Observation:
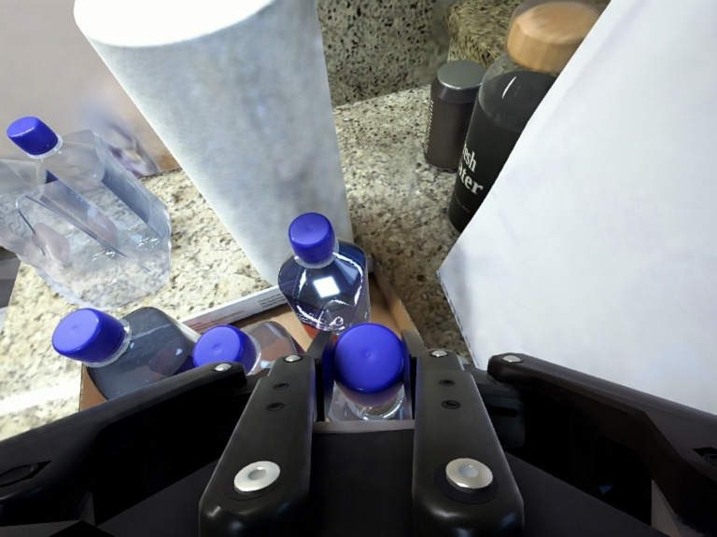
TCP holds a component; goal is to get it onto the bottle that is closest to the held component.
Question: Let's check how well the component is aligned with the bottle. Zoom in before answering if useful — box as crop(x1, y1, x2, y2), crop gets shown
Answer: crop(310, 320, 420, 430)
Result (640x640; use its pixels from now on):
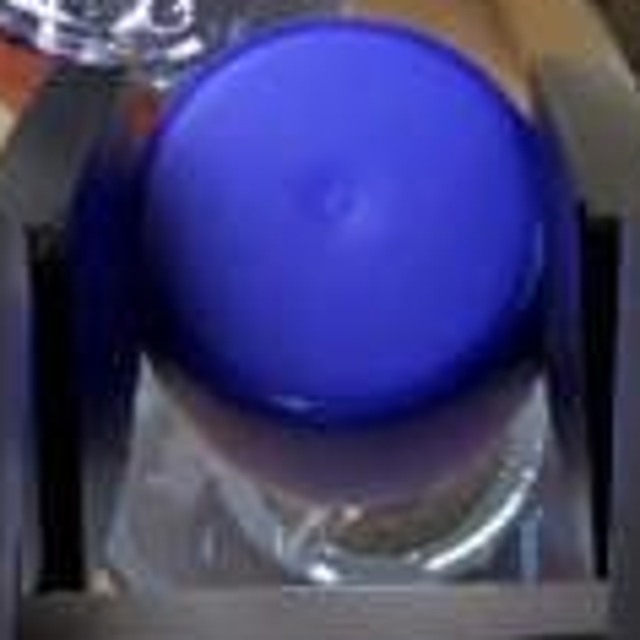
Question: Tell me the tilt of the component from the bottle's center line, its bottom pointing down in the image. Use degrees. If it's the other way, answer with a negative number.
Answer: 7
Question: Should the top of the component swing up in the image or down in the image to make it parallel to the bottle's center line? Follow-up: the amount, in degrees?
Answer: down, 7 degrees
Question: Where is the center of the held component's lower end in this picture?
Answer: (349, 309)
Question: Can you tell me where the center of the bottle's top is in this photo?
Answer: (366, 376)
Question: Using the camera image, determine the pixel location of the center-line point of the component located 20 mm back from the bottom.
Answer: (339, 212)
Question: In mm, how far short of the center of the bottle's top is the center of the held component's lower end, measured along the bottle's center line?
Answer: Unclear when looking along the axis: about 17 to 36 mm. A side view would help.
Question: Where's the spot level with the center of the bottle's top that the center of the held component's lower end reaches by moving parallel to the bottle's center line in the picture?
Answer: (365, 376)
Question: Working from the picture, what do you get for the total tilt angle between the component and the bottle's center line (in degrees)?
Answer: 7 degrees
